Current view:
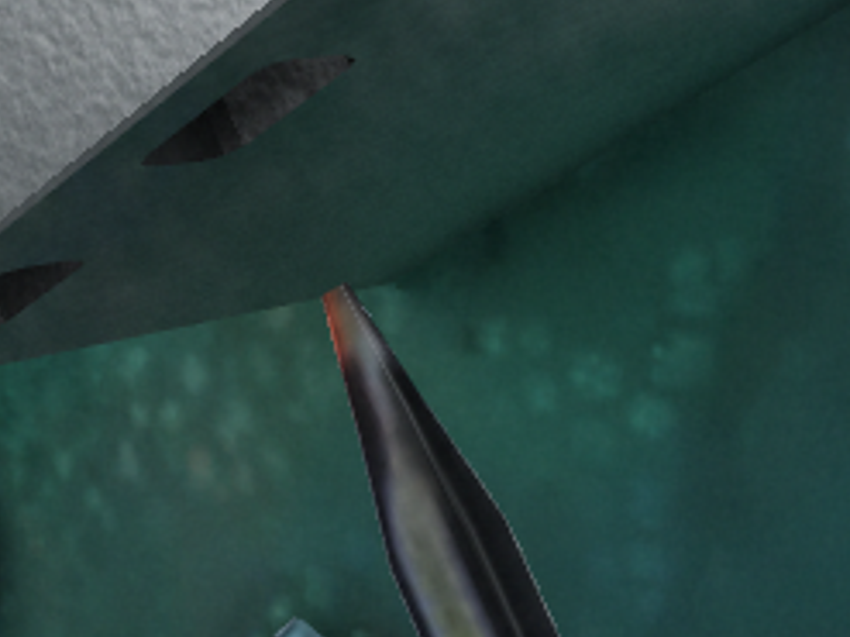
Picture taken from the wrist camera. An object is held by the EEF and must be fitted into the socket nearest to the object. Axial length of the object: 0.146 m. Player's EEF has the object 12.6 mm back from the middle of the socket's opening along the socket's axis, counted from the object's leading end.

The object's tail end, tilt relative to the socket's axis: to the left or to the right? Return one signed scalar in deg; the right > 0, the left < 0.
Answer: 1

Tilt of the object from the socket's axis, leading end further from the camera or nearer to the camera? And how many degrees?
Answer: Nearer, 1 degree

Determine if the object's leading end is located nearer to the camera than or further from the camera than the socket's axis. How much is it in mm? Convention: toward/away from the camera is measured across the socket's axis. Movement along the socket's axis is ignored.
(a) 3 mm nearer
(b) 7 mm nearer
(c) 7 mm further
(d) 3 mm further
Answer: c

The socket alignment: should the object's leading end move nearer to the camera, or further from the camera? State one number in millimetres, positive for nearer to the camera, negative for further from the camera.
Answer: 7
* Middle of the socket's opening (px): [246, 112]
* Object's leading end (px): [334, 289]
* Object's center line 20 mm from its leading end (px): [445, 539]
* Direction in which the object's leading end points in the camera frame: [-0.40, -0.91, 0.04]
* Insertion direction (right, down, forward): [-0.39, -0.92, 0.06]
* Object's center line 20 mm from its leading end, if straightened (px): [441, 540]
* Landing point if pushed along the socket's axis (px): [268, 134]
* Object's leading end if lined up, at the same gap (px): [316, 276]
